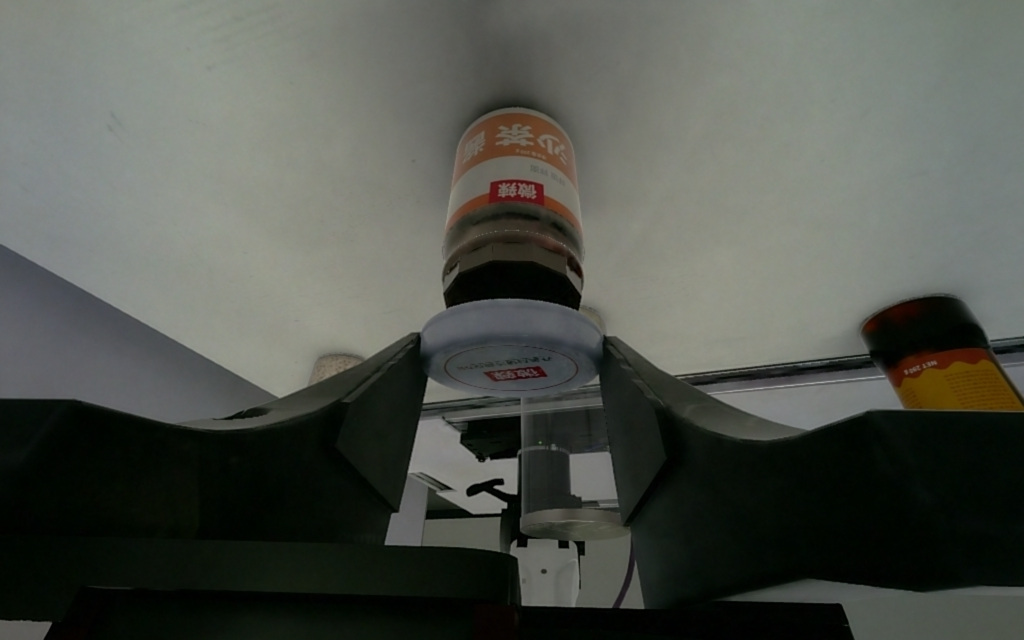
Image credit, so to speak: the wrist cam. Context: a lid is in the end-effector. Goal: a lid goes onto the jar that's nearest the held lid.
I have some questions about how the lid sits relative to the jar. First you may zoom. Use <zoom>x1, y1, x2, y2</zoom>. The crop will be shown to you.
<zoom>360, 100, 650, 390</zoom>
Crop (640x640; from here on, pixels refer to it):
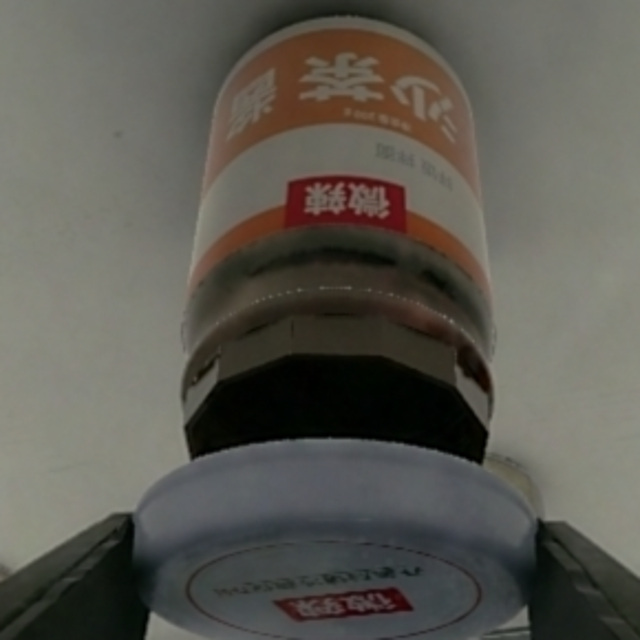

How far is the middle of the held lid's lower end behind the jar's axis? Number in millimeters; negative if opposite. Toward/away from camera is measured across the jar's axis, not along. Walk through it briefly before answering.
Leading end at (334, 533), jar at (335, 455)
Gap along the axis ≈ 23.9 mm
Pushed straight on, it lands at (337, 415)
Its miss has a component of 39.7 px toward the viewer
Scale that way ≈ 3.42 px/mm
Offset = 39.7 / 3.42 = 11.6 mm
Answer: -11.6

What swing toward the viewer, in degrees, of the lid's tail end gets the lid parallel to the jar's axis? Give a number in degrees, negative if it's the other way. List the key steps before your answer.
Leading end at (334, 533)
10 mm back along its center line: (333, 593)
If it were straight, that would be at (333, 589)
The difference has a component of 4.3 px away from the viewer
At about 3.08 px/mm, that's 4.3 / 3.08 = 1.4 mm
Its tail end leans asin(1.4 / 10) = 8° that way, so its leading end points toward the viewer
Answer: 8

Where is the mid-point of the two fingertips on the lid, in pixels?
(334, 509)

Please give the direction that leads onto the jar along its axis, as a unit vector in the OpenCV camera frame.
[0.02, -0.83, 0.56]

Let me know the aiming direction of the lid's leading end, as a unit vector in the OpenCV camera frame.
[0.01, -0.90, 0.44]
